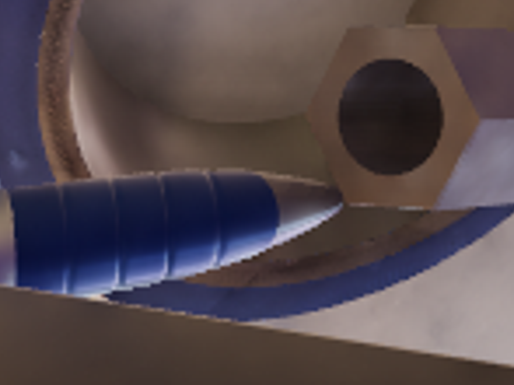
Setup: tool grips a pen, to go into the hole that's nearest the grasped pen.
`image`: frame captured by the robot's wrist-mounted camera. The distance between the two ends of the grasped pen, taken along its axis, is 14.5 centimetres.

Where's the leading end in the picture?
[333, 198]
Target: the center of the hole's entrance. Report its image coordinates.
[389, 117]
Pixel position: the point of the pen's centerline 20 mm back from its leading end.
[207, 218]
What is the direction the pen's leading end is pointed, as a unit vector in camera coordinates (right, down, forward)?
[0.72, -0.05, 0.69]
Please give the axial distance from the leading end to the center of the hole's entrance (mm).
2.7
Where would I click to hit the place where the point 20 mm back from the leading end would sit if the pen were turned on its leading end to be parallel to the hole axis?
[217, 208]
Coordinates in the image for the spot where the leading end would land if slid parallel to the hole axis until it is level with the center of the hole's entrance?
[347, 197]
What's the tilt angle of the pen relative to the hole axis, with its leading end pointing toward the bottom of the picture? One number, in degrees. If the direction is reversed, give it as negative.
-3
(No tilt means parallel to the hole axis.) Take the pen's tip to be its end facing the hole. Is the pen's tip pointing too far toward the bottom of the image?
No
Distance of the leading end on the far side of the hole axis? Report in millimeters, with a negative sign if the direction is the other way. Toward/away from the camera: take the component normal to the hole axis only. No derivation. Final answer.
5.9
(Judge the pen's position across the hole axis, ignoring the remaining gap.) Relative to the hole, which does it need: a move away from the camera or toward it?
toward
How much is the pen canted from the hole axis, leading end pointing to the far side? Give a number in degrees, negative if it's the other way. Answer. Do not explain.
-4
